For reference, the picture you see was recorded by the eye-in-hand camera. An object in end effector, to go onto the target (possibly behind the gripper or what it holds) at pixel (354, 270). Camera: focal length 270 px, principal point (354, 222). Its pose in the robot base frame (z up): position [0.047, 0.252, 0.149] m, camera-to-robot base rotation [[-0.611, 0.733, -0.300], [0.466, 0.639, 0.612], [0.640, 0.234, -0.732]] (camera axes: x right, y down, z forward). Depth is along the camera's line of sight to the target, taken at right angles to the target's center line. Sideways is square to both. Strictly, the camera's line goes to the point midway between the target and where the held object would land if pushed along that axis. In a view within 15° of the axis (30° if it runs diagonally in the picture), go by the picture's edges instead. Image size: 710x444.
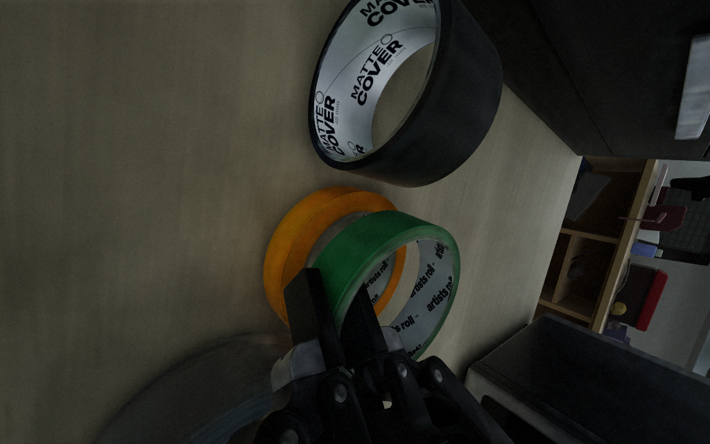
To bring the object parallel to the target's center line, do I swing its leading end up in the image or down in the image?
Down
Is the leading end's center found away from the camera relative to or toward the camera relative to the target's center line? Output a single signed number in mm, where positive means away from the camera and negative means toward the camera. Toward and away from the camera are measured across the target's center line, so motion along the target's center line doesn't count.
-11.7
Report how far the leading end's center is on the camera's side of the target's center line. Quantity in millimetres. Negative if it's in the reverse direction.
11.7
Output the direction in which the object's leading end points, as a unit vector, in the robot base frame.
[-0.09, -0.01, -1.00]
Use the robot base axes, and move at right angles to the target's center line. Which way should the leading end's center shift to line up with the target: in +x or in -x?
-x
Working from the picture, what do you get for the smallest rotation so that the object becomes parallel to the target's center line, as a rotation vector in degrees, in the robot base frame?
[1, -5, 0]
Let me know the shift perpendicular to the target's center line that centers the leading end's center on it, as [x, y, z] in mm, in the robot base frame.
[-5.9, 10.6, 0.0]
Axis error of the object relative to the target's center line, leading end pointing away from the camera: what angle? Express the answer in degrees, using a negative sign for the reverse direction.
1
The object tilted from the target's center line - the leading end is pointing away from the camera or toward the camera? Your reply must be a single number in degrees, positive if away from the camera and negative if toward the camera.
1
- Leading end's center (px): (372, 287)
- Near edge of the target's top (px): (296, 235)
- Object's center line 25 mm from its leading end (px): (404, 312)
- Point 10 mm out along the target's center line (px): (364, 276)
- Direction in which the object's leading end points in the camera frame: [-0.58, -0.31, 0.75]
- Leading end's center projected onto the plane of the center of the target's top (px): (341, 268)
